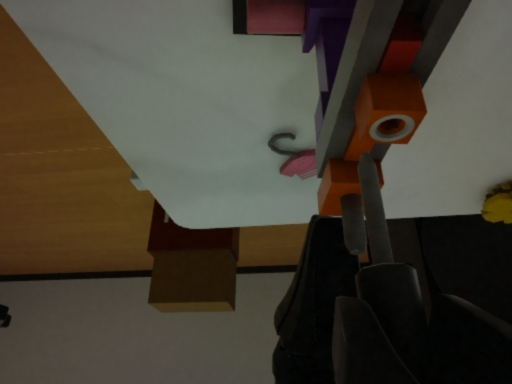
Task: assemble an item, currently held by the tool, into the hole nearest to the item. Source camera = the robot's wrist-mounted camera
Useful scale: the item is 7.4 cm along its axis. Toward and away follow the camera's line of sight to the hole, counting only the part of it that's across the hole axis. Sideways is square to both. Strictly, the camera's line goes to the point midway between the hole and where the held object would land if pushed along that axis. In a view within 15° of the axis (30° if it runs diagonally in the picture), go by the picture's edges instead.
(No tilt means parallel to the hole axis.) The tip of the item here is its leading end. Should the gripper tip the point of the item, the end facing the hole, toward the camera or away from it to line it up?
Away from it
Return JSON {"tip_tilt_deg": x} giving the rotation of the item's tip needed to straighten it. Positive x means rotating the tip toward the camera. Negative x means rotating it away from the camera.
{"tip_tilt_deg": -4}
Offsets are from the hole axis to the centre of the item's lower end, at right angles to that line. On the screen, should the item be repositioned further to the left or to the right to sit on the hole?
It should be repositioned further to the right.
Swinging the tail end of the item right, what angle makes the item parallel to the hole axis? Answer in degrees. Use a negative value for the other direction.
-1
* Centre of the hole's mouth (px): (391, 128)
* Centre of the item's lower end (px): (364, 153)
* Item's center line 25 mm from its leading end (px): (376, 222)
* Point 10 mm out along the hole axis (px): (396, 152)
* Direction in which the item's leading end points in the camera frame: [-0.03, -0.90, 0.44]
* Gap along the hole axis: 9.4 mm
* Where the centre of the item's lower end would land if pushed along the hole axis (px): (361, 130)
